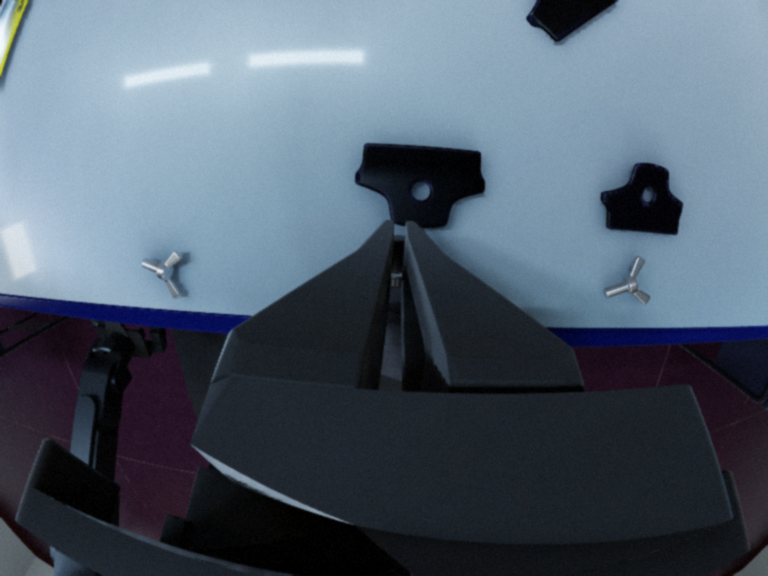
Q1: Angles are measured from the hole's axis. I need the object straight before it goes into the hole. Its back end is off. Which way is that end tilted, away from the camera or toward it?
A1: Away from the camera.
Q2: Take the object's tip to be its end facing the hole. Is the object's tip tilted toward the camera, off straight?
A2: Yes.
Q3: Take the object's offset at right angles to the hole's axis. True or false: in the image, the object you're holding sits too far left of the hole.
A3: True
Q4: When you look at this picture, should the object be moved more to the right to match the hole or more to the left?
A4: right
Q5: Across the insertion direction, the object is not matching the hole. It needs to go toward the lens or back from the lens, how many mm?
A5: Toward the lens, 3.6 mm.
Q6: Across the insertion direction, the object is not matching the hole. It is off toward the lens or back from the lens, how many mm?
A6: Back from the lens, 3.6 mm.
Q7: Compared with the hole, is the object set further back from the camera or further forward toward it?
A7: Further back
